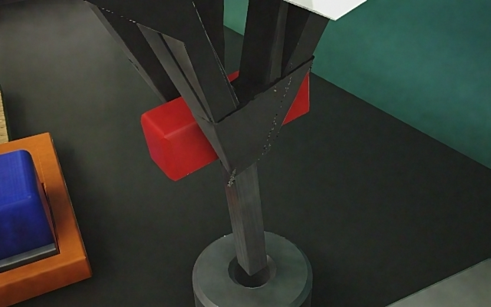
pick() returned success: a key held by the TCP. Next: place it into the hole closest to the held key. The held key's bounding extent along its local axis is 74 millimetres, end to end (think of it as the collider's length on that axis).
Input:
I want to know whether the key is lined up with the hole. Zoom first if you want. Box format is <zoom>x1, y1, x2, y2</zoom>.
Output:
<zoom>200, 177, 330, 307</zoom>
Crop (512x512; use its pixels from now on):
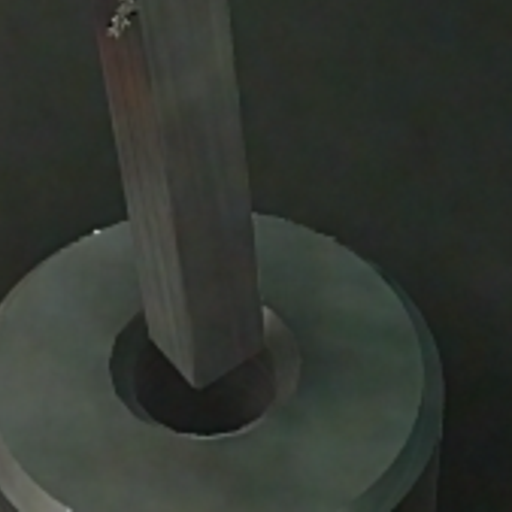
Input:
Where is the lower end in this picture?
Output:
(208, 343)
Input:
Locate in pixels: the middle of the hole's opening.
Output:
(205, 362)
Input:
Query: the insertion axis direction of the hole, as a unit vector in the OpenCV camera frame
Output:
[0.02, 0.81, 0.58]
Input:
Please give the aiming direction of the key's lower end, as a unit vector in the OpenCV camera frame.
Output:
[0.10, 0.76, 0.64]
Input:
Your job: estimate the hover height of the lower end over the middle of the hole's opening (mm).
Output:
5.2 mm
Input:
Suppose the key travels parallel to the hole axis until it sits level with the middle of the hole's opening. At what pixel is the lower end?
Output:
(209, 382)
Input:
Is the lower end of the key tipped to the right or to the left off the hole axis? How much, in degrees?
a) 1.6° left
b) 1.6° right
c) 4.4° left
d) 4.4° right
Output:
d
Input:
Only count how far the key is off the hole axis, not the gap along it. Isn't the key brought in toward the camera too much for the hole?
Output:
Yes
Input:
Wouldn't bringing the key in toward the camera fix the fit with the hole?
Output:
No
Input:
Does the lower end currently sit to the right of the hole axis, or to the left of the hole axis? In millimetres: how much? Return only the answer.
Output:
right, 0.3 mm
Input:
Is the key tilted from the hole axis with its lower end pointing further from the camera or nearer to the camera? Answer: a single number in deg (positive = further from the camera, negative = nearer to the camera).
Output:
+4.9
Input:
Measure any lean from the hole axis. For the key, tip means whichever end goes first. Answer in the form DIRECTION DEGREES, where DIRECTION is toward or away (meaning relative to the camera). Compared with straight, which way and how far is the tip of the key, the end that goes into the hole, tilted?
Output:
away 4.9
